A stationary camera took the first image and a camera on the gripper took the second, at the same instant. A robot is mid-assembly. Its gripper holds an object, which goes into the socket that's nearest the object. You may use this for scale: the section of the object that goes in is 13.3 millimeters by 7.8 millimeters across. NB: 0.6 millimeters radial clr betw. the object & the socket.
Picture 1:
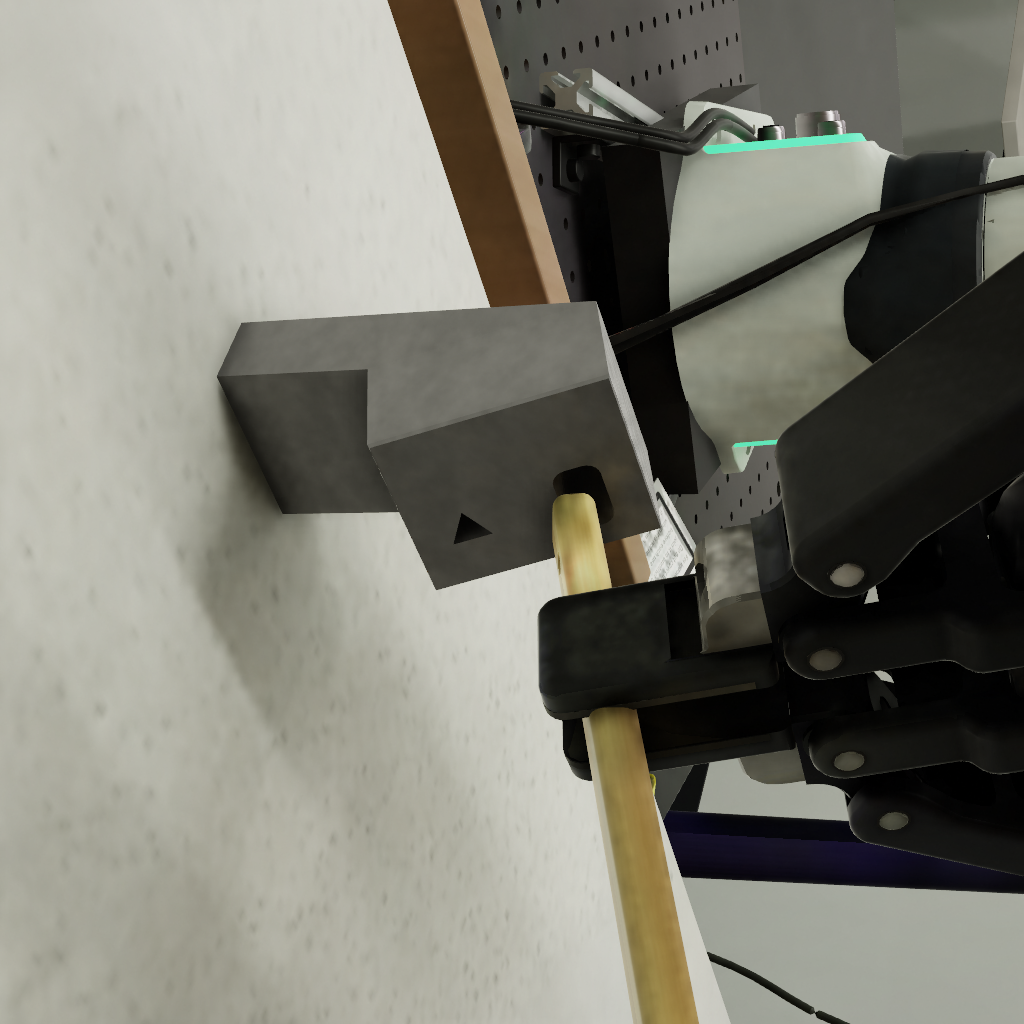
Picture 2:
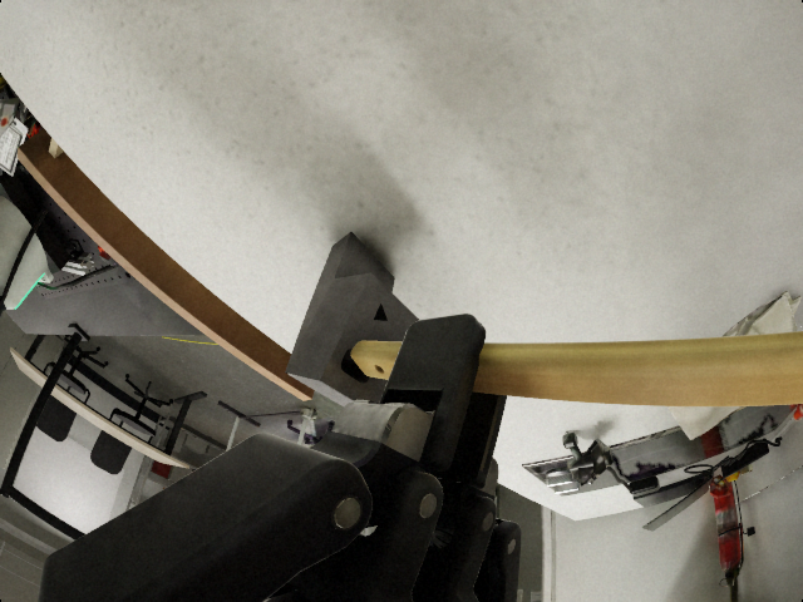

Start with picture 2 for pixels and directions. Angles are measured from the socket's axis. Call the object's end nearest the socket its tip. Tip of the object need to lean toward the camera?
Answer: Yes
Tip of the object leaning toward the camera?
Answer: No
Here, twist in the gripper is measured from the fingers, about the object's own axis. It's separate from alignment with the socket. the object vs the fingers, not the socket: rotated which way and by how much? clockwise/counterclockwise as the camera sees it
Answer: clockwise, 14°
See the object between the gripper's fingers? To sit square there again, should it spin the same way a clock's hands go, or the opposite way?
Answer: It should spin the opposite way to a clock's hands, by 14°.
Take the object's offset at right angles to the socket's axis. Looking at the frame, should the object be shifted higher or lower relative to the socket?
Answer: Lower
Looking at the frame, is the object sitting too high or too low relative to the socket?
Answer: Too high
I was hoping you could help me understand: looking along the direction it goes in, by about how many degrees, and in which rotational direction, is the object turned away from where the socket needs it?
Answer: 17° clockwise
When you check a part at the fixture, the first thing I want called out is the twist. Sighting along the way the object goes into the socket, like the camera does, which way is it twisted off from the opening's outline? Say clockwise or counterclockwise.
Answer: clockwise
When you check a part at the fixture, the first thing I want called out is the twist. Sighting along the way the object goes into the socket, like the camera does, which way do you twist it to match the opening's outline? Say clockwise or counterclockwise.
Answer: counterclockwise
